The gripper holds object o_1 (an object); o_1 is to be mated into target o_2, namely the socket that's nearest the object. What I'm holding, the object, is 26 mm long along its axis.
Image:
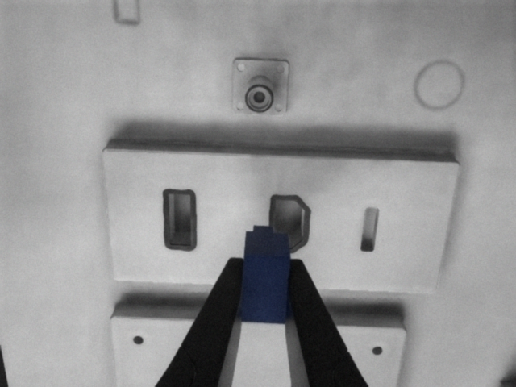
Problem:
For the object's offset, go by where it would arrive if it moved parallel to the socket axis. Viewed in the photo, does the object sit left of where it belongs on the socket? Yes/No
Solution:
Yes

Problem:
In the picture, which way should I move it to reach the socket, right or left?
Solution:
right

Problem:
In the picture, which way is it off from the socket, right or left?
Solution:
left

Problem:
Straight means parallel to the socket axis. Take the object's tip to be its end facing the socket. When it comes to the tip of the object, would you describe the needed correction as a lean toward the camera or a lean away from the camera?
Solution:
Toward

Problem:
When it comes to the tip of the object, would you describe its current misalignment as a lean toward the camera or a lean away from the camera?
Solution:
Away

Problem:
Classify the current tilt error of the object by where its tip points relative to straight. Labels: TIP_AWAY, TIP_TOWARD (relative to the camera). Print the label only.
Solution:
TIP_AWAY

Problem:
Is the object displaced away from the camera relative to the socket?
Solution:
Yes

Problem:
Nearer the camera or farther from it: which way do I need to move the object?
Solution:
Nearer the camera.
